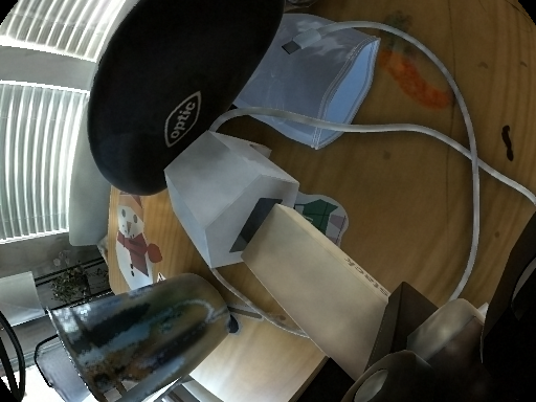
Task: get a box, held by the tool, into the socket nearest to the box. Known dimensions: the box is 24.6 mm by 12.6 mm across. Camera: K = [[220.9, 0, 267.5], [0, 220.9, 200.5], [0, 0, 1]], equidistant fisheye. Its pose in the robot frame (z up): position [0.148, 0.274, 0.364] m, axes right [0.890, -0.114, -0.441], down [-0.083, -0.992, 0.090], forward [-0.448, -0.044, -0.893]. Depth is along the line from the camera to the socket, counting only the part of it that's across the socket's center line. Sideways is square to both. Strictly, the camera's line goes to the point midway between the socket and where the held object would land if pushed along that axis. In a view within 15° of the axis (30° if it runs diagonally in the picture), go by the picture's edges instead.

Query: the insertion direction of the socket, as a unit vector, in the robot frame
[-0.75, 0.62, -0.24]
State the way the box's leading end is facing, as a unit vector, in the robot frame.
[-0.75, 0.58, -0.31]
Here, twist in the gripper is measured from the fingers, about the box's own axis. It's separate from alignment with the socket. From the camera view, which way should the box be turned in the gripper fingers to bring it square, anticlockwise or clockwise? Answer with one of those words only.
anticlockwise
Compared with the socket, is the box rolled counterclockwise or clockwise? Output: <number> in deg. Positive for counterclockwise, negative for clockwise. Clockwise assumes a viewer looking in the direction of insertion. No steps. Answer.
-7
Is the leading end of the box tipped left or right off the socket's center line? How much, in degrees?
right, 1°
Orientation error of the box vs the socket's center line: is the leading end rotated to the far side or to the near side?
far side
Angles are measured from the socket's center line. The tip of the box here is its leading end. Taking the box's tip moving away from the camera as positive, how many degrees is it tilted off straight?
5°
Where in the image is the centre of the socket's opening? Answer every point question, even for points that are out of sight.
(255, 226)
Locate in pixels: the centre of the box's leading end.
(266, 232)
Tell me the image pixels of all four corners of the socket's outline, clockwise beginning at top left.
(259, 197), (283, 199), (252, 248), (228, 253)
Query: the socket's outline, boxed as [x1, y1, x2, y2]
[228, 197, 283, 253]
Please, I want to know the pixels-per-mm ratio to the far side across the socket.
1.3
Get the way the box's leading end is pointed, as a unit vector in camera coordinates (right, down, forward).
[-0.60, -0.54, 0.59]
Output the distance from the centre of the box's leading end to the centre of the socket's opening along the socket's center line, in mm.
4.9 mm
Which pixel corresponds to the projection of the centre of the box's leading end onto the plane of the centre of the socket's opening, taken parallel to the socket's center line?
(258, 224)
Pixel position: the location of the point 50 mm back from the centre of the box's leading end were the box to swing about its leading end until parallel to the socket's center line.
(367, 330)
